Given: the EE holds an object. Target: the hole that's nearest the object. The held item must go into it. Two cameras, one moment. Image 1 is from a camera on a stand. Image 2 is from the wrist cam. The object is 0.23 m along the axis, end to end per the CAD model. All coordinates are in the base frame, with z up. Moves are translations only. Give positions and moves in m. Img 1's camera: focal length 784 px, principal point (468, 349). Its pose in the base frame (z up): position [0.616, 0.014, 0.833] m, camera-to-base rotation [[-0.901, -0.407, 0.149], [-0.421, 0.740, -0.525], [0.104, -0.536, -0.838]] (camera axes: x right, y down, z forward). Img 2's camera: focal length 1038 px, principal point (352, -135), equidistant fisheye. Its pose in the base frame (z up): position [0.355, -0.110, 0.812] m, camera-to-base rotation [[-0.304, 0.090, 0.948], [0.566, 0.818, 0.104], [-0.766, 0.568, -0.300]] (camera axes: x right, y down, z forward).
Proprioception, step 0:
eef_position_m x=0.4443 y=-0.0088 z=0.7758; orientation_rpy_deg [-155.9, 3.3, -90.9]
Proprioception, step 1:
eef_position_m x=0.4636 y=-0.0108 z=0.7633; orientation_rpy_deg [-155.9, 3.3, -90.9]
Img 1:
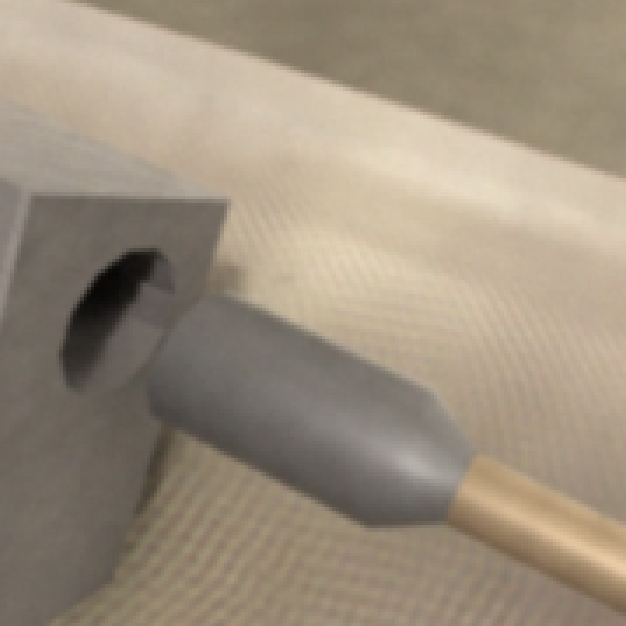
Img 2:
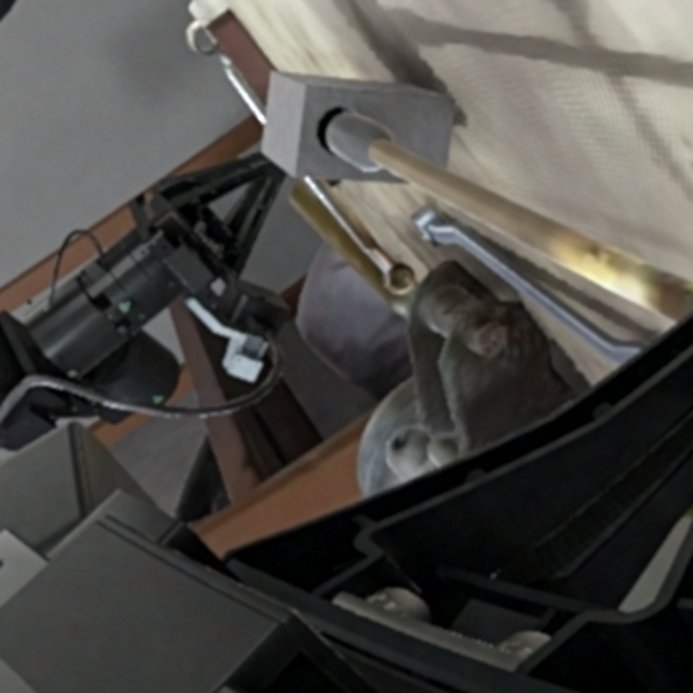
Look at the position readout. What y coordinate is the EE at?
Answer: -0.0108

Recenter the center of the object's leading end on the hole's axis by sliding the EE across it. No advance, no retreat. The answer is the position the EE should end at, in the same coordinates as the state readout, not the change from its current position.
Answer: x=0.4636 y=-0.0106 z=0.7633

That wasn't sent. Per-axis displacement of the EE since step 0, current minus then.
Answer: x=0.0193 y=-0.0020 z=-0.0125
